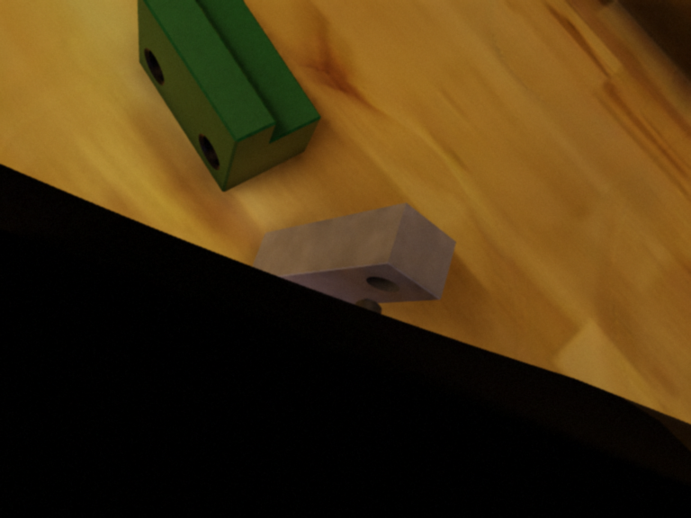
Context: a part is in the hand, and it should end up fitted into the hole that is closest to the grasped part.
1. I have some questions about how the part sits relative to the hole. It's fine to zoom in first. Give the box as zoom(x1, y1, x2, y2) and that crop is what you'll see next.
zoom(310, 240, 410, 340)
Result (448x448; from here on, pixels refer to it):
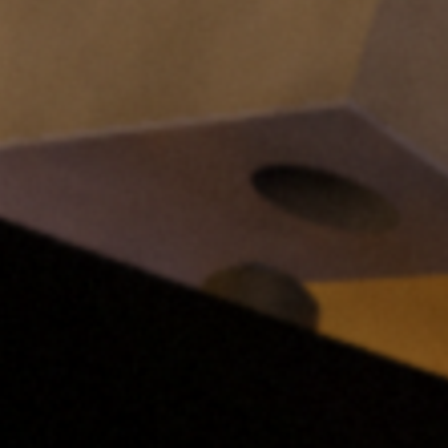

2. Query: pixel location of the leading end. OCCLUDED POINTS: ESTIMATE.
(263, 289)

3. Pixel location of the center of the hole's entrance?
(325, 199)

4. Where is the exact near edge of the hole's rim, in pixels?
(333, 173)

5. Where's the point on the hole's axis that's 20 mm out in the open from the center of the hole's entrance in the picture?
(256, 423)

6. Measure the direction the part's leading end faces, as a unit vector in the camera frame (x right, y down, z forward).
[0.22, -0.77, 0.60]

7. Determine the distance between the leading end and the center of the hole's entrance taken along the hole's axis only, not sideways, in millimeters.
9.9

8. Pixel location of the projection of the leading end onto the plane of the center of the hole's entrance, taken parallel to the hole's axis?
(297, 179)

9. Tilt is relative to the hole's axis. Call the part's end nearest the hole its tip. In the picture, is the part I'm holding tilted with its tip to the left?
Yes

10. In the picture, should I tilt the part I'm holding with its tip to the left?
No

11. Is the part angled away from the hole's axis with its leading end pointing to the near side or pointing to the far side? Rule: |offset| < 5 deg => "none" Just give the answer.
far side

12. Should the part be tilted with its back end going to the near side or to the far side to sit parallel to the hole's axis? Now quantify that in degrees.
15 deg to the far side

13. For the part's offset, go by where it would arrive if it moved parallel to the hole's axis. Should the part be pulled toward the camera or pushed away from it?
pushed

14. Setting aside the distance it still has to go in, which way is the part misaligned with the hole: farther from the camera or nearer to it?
Nearer

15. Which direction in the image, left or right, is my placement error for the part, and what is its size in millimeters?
Left, 2.7 mm

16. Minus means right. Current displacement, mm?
2.7 mm
